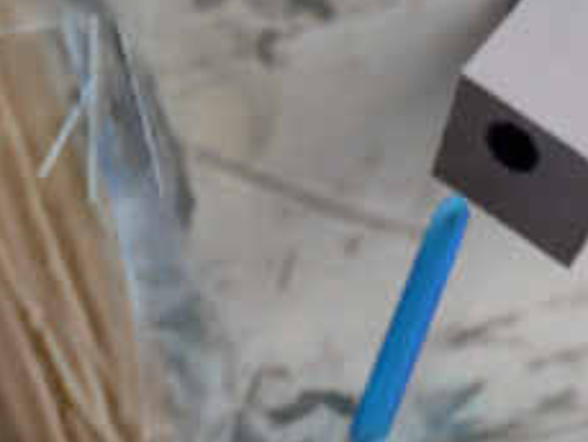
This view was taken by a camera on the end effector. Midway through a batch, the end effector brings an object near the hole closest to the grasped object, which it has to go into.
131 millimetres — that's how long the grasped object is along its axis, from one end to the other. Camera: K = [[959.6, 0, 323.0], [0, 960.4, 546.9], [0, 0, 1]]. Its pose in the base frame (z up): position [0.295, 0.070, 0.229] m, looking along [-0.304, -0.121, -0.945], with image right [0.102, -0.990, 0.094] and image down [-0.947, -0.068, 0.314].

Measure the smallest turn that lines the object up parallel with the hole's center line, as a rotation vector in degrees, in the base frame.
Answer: [-7, 0, -14]
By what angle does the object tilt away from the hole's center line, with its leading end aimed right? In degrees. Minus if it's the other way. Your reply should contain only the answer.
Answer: -16
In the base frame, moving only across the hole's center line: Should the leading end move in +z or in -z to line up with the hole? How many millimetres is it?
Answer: +z, 2.3 mm
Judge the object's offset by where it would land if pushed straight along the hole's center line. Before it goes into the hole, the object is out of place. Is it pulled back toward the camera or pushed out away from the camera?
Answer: Pushed out
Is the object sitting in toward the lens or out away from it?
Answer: out
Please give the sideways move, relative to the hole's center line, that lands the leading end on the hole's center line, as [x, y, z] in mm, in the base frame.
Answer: [0.2, -1.5, 2.3]
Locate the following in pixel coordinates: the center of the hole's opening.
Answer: (512, 147)
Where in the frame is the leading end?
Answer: (457, 200)
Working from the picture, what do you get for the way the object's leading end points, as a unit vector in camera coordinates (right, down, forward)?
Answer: [0.35, -0.91, 0.22]
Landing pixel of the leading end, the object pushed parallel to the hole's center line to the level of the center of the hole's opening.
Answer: (499, 148)
